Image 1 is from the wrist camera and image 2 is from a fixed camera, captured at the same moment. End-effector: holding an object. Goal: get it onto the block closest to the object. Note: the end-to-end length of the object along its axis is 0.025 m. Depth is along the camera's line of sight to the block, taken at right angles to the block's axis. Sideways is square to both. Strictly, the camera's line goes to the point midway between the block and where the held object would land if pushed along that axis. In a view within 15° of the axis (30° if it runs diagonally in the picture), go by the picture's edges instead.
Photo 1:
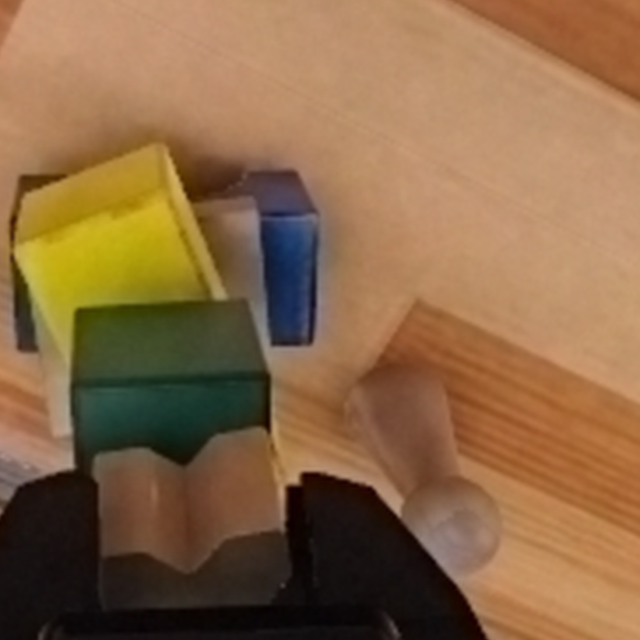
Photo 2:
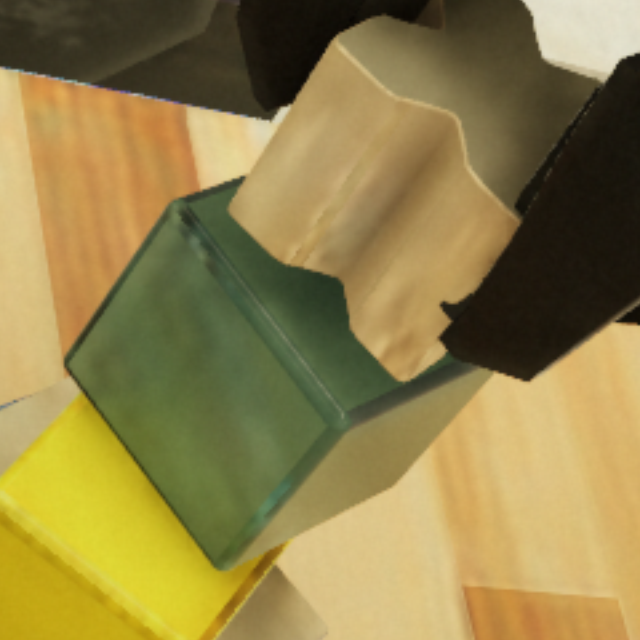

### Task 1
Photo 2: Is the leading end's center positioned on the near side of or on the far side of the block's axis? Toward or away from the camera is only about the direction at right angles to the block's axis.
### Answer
near side
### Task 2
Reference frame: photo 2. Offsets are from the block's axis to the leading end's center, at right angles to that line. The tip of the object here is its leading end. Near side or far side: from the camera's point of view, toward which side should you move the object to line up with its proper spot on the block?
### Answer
Far side
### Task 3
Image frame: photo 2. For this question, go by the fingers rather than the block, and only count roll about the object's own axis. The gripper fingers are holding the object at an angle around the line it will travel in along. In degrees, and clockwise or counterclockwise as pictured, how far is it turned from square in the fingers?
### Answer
9 degrees, counterclockwise
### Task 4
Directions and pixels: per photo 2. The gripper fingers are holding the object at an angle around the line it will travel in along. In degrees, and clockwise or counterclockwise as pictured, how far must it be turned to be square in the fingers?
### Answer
9 degrees, clockwise
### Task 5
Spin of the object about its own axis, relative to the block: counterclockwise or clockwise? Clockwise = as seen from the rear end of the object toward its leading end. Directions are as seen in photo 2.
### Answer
counterclockwise
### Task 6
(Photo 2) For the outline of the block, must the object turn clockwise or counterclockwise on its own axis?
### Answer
clockwise
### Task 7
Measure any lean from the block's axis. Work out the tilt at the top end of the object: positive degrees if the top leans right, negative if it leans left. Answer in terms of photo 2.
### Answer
-2°
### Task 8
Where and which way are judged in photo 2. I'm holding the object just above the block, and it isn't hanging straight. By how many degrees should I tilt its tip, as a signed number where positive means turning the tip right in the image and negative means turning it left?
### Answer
-2°
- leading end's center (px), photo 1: (194, 512)
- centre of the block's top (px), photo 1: (173, 466)
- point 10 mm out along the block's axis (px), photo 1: (177, 502)
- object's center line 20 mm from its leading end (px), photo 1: (199, 599)
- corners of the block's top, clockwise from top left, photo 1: (67, 385), (273, 374), (274, 543), (80, 553)
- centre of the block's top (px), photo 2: (353, 271)
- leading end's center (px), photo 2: (385, 250)
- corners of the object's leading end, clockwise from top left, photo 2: (222, 209), (369, 121), (537, 288), (402, 390)
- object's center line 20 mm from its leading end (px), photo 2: (477, 120)
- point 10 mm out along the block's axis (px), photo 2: (399, 212)
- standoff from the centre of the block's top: 0.81 cm
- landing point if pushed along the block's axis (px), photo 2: (348, 297)
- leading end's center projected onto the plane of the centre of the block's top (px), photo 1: (190, 482)
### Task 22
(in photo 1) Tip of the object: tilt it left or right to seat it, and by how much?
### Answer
Left by 2°
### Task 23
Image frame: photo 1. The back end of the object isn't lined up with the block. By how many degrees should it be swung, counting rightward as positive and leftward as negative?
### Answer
+2°
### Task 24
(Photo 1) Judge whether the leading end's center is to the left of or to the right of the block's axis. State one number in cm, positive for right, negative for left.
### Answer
0.22
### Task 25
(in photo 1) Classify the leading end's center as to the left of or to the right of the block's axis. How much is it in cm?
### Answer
right, 0.22 cm
